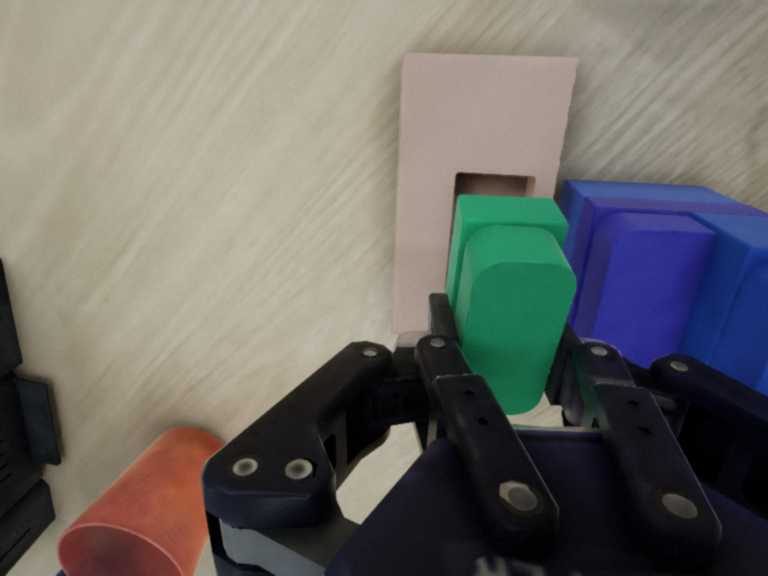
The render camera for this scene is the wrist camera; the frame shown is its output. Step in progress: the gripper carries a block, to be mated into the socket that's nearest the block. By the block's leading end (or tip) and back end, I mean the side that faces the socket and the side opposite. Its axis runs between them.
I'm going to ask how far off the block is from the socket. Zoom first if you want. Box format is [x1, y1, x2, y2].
[370, 120, 710, 460]
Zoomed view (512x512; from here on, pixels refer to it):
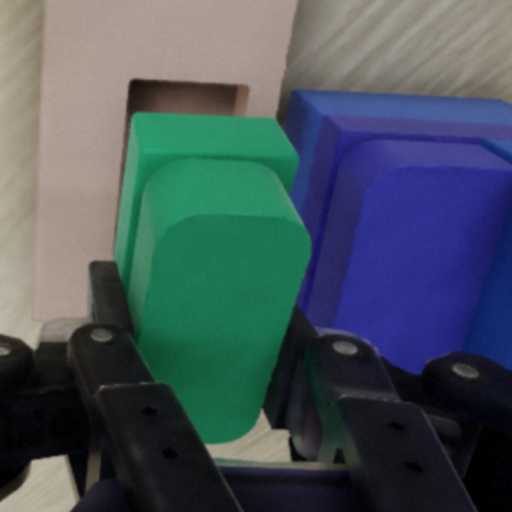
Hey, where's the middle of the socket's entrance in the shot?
(175, 191)
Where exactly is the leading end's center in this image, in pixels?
(181, 235)
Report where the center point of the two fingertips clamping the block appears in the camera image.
(176, 298)
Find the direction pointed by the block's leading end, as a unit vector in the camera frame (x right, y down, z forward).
[0.05, -0.57, 0.82]
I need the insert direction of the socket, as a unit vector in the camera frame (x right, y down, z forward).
[0.13, -0.41, 0.90]
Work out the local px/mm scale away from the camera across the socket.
3.2
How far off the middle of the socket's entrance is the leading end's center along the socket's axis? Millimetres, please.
40.1 mm
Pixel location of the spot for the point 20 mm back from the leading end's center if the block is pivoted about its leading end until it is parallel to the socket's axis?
(188, 271)
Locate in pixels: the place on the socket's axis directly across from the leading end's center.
(186, 246)
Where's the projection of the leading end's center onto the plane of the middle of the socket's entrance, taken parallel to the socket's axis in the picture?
(171, 181)
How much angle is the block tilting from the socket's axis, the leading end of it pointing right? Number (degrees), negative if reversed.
-2
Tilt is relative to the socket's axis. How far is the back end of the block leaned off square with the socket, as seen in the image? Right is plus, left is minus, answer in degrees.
2°
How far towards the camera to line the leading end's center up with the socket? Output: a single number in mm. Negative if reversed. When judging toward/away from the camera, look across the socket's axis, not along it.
-3.2
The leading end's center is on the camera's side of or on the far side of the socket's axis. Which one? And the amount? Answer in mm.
3.2 mm to the camera's side
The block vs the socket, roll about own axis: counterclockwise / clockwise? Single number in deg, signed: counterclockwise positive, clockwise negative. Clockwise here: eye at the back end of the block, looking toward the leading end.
-1
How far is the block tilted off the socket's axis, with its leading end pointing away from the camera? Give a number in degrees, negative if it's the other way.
-11
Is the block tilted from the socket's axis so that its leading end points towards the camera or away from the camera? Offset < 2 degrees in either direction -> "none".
towards
